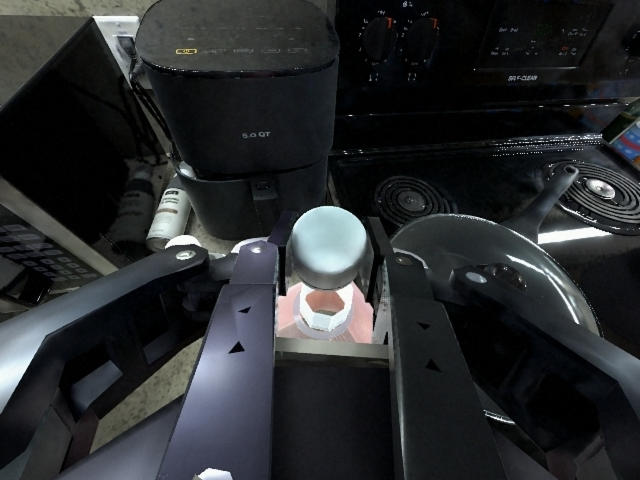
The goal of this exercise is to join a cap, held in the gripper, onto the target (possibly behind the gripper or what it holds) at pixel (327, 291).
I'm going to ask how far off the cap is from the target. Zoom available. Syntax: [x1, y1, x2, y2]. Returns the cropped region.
[210, 200, 380, 370]
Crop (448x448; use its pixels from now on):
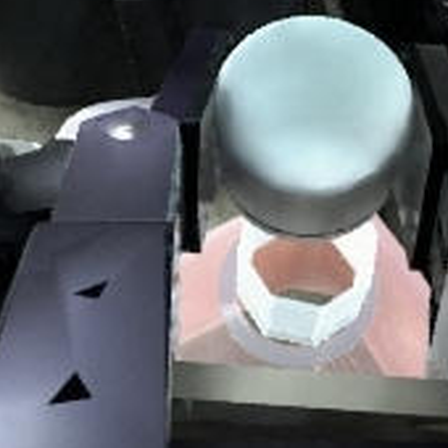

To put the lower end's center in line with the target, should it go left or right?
Right

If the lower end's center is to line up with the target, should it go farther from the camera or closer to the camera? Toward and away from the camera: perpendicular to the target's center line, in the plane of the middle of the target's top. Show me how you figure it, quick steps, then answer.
Lower end at [307, 156], target at [309, 242]
Gap along the axis ≈ 11.9 mm
Pushed straight on, it lands at [303, 187]
Its miss has a component of 53.0 px farther from the camera
Scale that way ≈ 4.83 px/mm
Offset = 53.0 / 4.83 = 11.0 mm
Answer: Closer

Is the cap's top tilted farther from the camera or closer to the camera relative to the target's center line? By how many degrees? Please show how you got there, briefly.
If it were straight, the cap would be seen about 31° from end-on
It's seen about 21° from end-on
Its top leans 31 - 21 = 10° closer to the camera, so its lower end points farther from the camera
Answer: Closer, 10°

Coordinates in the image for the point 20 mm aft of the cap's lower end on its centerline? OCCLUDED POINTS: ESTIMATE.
[314, 109]

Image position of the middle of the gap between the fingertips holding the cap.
[313, 83]

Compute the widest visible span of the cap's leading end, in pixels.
178 px

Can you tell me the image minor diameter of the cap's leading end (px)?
164 px

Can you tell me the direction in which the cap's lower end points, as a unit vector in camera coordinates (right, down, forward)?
[-0.02, 0.42, 0.91]

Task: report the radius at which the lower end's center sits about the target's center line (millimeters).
11.3 mm
